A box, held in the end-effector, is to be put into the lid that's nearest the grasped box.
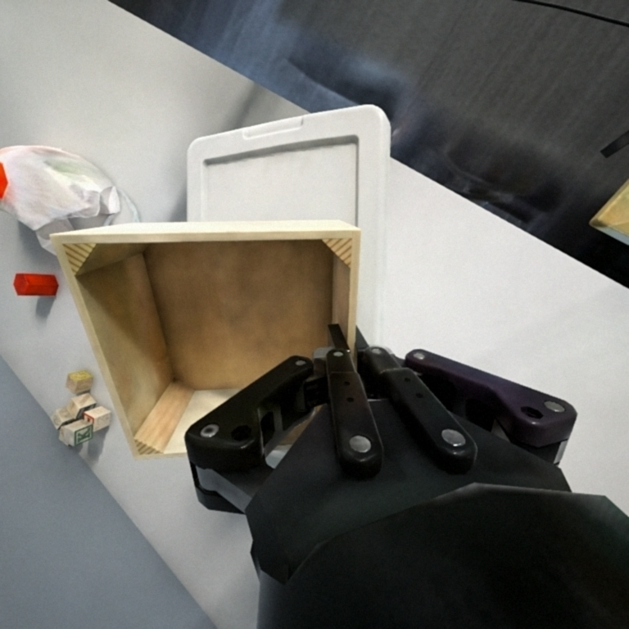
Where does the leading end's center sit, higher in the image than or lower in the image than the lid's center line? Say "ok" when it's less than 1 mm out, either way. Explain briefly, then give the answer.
Leading end at (248, 316), lid at (269, 308)
Gap along the axis ≈ 55.3 mm
Pushed straight in, it lands at (282, 311)
Its miss has a component of 4.5 px down in the image
Scale that way ≈ 1.08 px/mm
Offset = 4.5 / 1.08 = 4.2 mm
So: Lower
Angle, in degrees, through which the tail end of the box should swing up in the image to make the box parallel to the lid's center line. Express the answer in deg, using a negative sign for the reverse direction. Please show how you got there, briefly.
Leading end at (248, 316)
50 mm back along its center line: (234, 351)
If it were straight, that would be at (197, 323)
The difference has a component of 32.7 px down in the image
At about 1.79 px/mm, that's 32.7 / 1.79 = 18.3 mm
Its tail end leans asin(18.3 / 50) = 21° that way, so its leading end points up in the image
So: 21
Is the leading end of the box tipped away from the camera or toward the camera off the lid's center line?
Away
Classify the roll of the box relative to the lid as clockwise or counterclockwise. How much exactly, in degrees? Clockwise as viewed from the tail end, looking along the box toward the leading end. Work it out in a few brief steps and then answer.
Across its leading end, its midline runs from (155, 319) to (337, 313)
Matched to the lid, that would run from (155, 319) to (337, 313)
So it's rolled about 0°
So: 0 degrees
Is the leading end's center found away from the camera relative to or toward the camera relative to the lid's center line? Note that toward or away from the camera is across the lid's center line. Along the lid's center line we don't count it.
Toward
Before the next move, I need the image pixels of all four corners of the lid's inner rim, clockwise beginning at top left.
(201, 159), (364, 134), (346, 475), (200, 435)
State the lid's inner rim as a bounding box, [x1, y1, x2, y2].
[200, 134, 364, 475]
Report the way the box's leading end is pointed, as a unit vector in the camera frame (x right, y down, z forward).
[-0.07, -0.39, 0.92]
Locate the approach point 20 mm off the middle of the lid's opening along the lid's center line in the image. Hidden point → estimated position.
(258, 309)
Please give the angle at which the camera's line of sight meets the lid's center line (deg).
29
